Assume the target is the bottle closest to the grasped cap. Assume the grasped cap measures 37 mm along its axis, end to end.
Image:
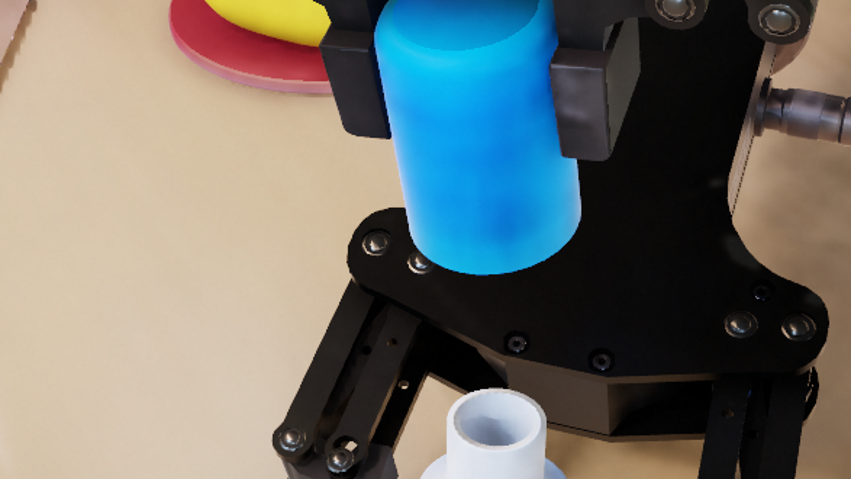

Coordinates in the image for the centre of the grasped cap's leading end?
(494, 215)

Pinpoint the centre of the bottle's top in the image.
(496, 420)

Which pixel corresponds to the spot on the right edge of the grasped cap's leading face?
(581, 209)

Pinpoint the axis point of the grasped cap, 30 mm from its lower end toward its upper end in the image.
(471, 52)

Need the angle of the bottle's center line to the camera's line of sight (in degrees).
48.2°

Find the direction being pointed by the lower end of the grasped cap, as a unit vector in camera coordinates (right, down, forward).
[0.15, 0.71, 0.69]

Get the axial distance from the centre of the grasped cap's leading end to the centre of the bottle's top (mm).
35.7 mm

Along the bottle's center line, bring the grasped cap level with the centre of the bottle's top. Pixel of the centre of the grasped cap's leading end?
(489, 395)

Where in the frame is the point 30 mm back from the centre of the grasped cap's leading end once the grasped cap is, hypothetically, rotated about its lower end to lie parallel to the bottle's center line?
(499, 38)

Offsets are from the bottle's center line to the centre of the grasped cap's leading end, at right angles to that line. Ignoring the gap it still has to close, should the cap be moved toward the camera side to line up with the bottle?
Yes

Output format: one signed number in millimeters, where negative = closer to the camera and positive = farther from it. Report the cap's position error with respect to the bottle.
6.2

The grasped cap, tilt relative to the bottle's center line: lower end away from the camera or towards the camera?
away

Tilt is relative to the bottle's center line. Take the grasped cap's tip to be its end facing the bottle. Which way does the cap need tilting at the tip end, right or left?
Left
